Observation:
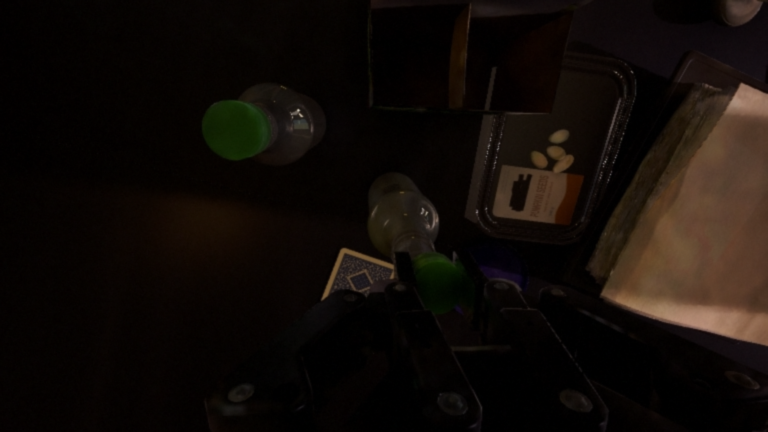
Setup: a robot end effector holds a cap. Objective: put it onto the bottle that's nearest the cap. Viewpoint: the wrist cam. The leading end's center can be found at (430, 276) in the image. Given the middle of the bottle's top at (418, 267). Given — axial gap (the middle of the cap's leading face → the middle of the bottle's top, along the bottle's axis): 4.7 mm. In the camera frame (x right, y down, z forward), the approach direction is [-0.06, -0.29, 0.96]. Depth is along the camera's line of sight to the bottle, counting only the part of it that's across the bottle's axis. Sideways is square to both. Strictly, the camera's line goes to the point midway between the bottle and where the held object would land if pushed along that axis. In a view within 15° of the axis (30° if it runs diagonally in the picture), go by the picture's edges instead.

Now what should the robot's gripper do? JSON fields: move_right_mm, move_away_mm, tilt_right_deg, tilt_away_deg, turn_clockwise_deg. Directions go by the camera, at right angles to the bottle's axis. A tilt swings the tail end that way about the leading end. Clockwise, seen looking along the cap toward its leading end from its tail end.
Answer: {"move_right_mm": -4.3, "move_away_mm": -4.2, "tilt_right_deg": -2, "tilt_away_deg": 8, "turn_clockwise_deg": 0}
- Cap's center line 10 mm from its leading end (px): (434, 282)
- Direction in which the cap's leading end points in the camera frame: [-0.03, -0.15, 0.99]
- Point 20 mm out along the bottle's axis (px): (425, 287)
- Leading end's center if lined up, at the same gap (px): (419, 271)
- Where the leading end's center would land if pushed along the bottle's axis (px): (428, 271)
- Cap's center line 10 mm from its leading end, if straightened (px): (434, 285)
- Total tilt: 8 deg
